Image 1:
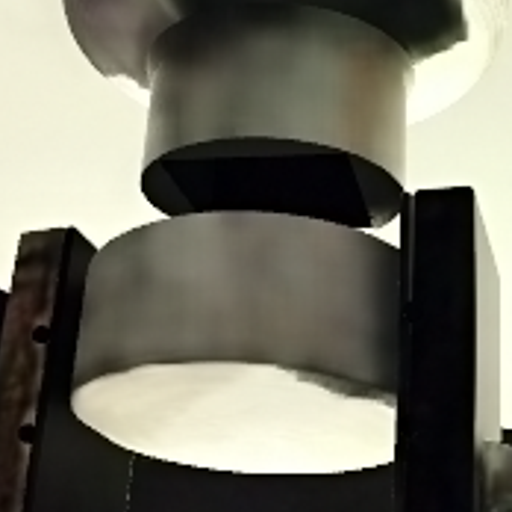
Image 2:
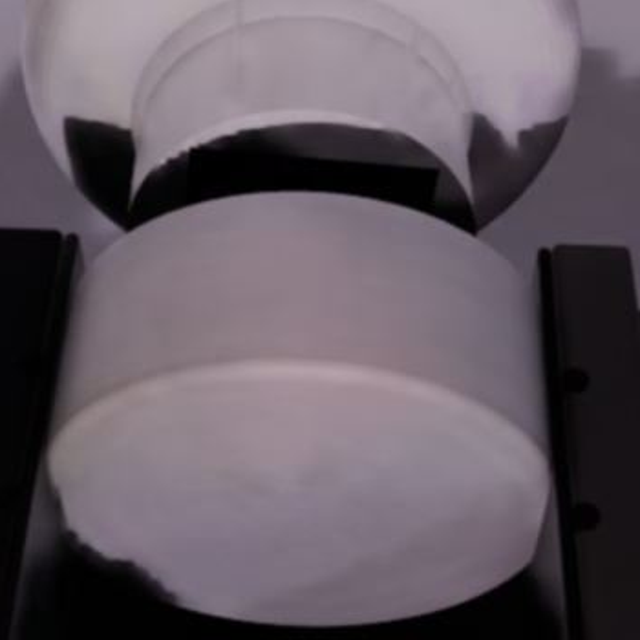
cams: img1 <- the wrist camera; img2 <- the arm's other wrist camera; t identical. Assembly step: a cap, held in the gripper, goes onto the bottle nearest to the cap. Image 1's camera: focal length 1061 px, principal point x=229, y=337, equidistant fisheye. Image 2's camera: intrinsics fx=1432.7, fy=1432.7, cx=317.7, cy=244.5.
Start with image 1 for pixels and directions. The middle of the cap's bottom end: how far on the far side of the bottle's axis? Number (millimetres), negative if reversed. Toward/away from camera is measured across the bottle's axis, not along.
0
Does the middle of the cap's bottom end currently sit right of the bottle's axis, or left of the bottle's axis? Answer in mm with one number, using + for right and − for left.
0
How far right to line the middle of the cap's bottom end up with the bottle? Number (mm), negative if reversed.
0
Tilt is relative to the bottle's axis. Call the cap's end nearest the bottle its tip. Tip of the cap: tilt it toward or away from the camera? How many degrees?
Toward, 6.5°
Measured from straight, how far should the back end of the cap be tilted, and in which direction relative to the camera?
6.5°, away from the camera
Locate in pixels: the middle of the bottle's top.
x=272, y=196
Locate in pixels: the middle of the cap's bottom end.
x=261, y=295
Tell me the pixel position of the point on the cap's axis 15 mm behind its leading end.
x=251, y=424
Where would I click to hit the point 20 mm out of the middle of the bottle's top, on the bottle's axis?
x=259, y=365
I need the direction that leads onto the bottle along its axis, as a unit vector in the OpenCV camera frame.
[0.08, -0.96, 0.26]
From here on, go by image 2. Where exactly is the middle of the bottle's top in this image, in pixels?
x=301, y=246
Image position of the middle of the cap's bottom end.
x=306, y=350
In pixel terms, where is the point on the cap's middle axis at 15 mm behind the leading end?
x=298, y=512
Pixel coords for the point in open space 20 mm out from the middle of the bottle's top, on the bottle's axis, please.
x=301, y=425
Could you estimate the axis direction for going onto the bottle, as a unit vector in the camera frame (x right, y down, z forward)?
[-0.01, -0.70, 0.71]
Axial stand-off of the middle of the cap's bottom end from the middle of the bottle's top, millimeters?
12 mm
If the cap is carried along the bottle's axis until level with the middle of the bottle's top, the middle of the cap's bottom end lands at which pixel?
x=306, y=247
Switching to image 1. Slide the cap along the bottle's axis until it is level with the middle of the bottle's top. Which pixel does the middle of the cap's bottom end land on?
x=268, y=196
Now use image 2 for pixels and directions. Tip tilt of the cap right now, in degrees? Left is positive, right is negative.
-2.4°
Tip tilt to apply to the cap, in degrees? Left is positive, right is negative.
+2.4°
